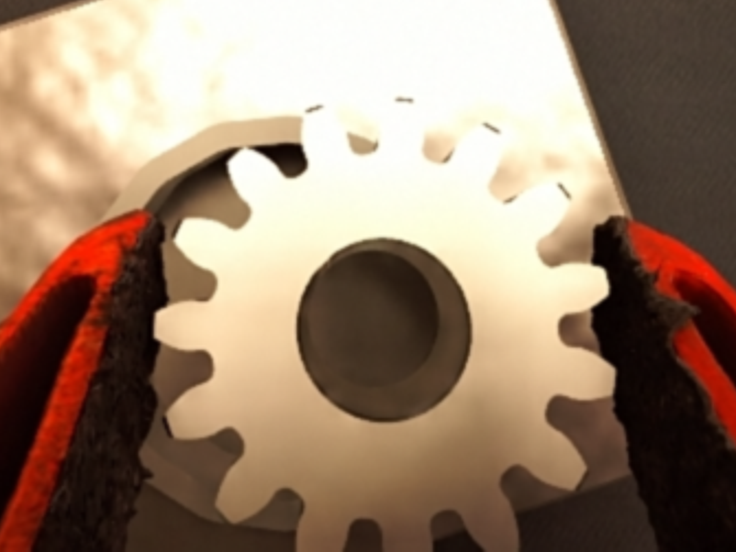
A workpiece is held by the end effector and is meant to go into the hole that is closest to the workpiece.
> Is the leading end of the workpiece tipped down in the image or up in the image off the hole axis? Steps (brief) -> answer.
Leading end at (373, 317)
20 mm back along its center line: (381, 325)
If it were straight, that would be at (379, 356)
The difference has a component of 31.2 px up in the image
At about 10.87 px/mm, that's 31.2 / 10.87 = 2.9 mm
Its tail end leans asin(2.9 / 20) = 8° that way, so its leading end points down in the image
Final answer: down

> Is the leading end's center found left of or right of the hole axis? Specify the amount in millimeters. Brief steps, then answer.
Leading end at (373, 317), hole at (273, 317)
Gap along the axis ≈ 20.5 mm
Pushed straight in, it lands at (369, 289)
Its miss has a component of 96.0 px right
Scale that way ≈ 7.18 px/mm
Offset = 96.0 / 7.18 = 13.4 mm
Final answer: right, 13.4 mm

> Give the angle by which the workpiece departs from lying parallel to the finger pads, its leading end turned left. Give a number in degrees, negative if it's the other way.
-1

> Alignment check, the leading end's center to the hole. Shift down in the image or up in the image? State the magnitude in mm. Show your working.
Leading end at (373, 317), hole at (273, 317)
Gap along the axis ≈ 20.5 mm
Pushed straight in, it lands at (369, 289)
Its miss has a component of 28.2 px up in the image
Scale that way ≈ 7.42 px/mm
Offset = 28.2 / 7.42 = 3.8 mm
Final answer: down, 3.8 mm

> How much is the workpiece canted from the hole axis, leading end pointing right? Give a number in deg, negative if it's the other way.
-1

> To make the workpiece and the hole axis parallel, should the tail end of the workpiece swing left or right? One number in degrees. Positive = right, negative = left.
-1
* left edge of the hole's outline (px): (100, 316)
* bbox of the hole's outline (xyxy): [101, 143, 445, 499]
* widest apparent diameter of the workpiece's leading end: 382 px
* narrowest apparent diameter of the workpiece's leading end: 360 px
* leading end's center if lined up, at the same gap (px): (259, 350)
